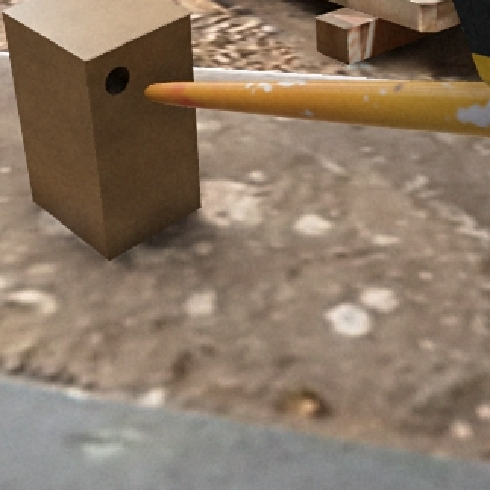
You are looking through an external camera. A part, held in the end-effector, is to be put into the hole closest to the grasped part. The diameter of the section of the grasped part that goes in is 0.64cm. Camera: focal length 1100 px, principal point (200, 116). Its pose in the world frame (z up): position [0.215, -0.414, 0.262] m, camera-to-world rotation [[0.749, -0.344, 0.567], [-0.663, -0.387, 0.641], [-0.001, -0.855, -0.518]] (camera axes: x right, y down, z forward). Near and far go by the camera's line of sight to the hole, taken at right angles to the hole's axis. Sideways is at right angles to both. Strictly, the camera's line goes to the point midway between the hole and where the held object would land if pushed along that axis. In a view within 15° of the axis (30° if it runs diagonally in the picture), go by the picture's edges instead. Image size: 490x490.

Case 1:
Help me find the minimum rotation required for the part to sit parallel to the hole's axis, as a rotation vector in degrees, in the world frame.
[21, 0, -1]
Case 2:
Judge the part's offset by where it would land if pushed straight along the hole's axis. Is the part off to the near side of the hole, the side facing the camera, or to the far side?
far
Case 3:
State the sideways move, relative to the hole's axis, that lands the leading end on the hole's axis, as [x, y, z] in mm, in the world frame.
[-5.7, 0.0, 3.5]
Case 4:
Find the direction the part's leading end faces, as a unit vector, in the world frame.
[-0.02, 0.93, -0.36]
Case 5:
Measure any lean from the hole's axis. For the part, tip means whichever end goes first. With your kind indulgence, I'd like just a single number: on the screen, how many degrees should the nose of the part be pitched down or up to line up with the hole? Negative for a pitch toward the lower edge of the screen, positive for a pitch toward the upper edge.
+16°
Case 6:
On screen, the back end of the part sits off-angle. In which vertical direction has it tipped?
Up
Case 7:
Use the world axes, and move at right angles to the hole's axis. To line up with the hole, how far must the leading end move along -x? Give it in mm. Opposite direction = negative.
5.7
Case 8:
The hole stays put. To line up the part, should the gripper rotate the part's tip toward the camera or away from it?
Rotate the tip 14° toward the camera.
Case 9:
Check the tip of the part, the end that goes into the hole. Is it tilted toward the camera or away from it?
Away from it
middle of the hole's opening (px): (117, 80)
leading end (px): (147, 92)
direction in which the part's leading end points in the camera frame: [-0.63, -0.05, 0.78]
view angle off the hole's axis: 46°
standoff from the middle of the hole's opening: 5.7 mm
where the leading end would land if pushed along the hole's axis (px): (134, 84)
